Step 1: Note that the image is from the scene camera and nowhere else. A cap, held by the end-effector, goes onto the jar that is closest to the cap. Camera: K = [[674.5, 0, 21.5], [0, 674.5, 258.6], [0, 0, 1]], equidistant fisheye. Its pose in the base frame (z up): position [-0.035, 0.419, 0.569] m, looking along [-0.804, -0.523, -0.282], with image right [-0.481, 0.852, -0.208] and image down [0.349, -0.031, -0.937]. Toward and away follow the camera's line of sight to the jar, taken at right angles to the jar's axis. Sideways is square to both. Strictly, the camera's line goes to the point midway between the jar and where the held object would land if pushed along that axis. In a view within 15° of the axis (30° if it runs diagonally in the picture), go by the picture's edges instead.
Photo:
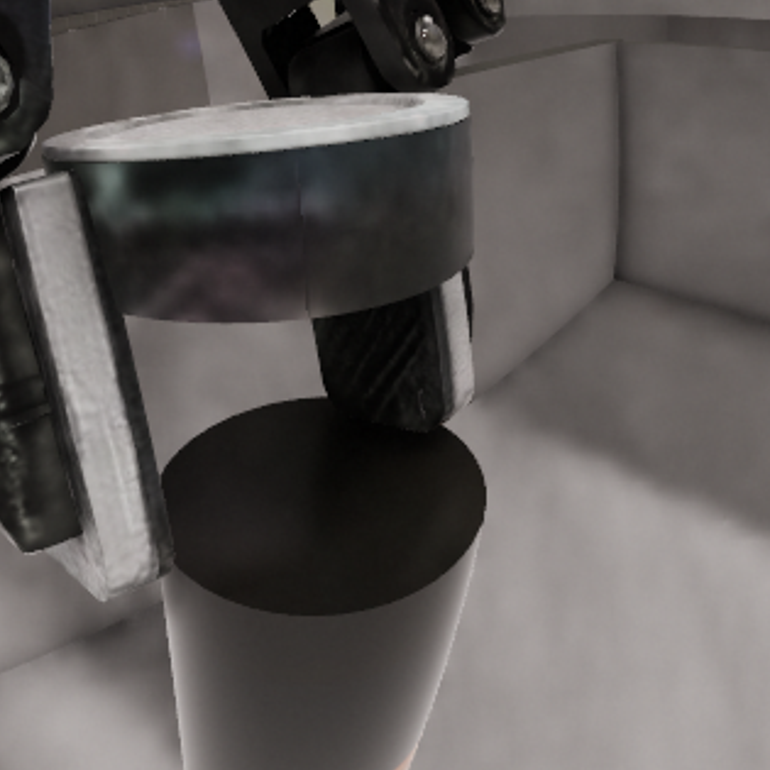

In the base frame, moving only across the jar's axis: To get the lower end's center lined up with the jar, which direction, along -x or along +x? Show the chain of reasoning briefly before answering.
Move right ≈ 4.6 mm, along [-0.16, 0.99, 0.00]
Move farther from the camera ≈ 1.3 mm, along [-0.99, -0.16, 0.00]
x: 4.6 × -0.16 + 1.3 × -0.99 = -2.0 mm
=> -x
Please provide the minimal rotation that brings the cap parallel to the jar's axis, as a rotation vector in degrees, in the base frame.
[1, 4, 0]
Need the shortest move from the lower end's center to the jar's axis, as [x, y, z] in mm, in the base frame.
[-2.0, 4.3, 0.0]
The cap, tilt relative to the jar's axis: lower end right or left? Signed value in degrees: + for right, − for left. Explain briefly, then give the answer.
Lower end at (266, 245)
10 mm back along its center line: (256, 142)
If it were straight, that would be at (254, 144)
The difference has a component of 2.3 px right
At about 10.5 px/mm, that's 2.3 / 10.5 = 0.2 mm
Its top leans asin(0.2 / 10) = 1° that way, so its lower end points left
=> -1
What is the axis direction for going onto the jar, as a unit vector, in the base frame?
[0.00, 0.00, -1.00]
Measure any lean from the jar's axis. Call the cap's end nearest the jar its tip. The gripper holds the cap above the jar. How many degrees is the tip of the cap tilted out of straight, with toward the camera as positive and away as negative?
+4°
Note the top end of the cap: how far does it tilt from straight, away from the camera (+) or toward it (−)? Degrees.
4°
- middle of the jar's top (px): (319, 485)
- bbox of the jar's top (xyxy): [152, 396, 484, 613]
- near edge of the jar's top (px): (320, 616)
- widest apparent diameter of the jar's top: 333 px
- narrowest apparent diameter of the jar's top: 215 px
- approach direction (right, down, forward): [0.21, 0.94, 0.28]
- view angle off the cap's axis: 75°
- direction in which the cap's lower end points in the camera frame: [0.17, 0.96, 0.23]
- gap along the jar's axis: 30.3 mm
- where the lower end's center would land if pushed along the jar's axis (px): (280, 493)
